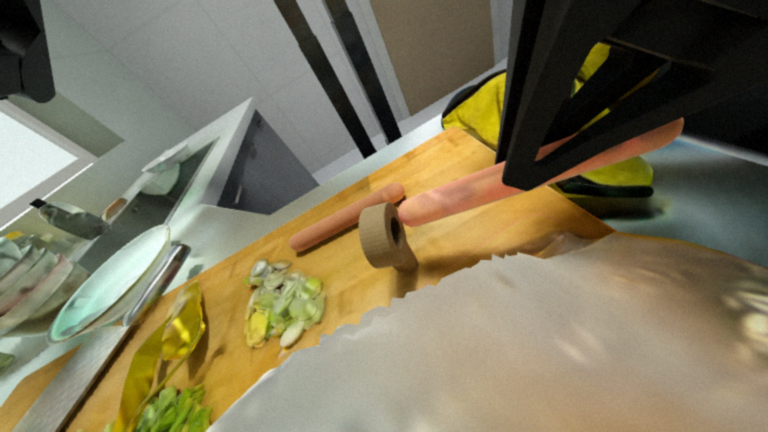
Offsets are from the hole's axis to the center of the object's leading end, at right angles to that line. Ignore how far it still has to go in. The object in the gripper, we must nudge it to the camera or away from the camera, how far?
To the camera, 7.5 mm.
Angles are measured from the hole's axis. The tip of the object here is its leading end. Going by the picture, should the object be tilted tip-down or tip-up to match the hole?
tip-up
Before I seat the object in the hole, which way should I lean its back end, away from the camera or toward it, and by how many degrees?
Away from the camera, by 6 degrees.
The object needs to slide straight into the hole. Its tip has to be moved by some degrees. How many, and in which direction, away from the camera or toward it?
6 degrees, toward the camera.
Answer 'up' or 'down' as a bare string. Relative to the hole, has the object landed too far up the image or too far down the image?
up
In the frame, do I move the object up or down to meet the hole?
down
